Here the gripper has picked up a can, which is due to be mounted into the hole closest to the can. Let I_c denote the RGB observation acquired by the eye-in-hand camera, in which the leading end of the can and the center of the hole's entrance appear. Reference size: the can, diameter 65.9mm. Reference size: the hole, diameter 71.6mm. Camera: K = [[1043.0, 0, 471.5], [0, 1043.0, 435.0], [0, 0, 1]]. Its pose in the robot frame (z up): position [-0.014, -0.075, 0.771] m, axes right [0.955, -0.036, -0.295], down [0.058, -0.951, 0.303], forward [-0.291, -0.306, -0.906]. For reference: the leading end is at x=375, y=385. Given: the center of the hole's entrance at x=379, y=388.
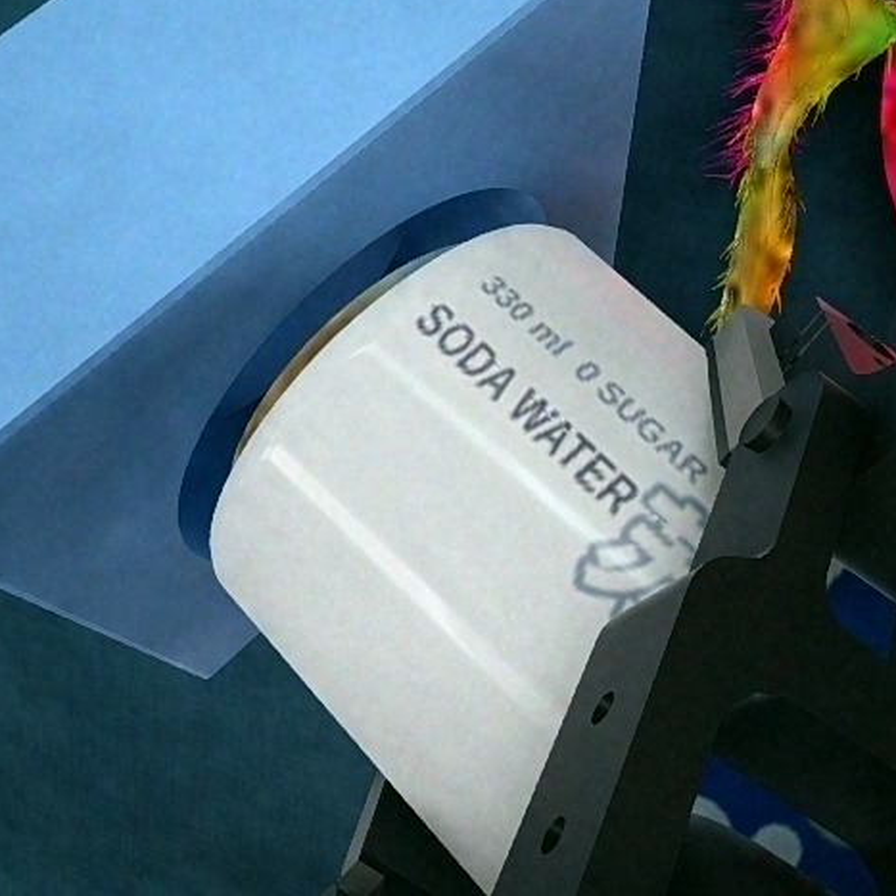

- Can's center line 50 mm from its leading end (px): x=638, y=649
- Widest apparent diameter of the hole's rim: 489 px
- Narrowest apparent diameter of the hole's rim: 190 px
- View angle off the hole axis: 68°
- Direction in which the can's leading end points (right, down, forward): [-0.68, -0.67, 0.29]
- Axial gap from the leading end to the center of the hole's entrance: 3.8 mm
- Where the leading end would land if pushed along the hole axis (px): x=357, y=367

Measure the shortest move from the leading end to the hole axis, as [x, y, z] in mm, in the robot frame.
[-1.0, -5.6, -9.4]

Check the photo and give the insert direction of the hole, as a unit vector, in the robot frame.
[-0.78, 0.57, -0.26]

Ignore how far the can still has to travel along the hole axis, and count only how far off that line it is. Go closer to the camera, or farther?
Farther.

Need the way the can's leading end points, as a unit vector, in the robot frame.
[-0.77, 0.57, -0.27]

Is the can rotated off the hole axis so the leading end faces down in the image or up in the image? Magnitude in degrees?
Up, 1°

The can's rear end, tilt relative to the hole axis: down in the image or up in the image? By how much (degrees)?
Down, 1°
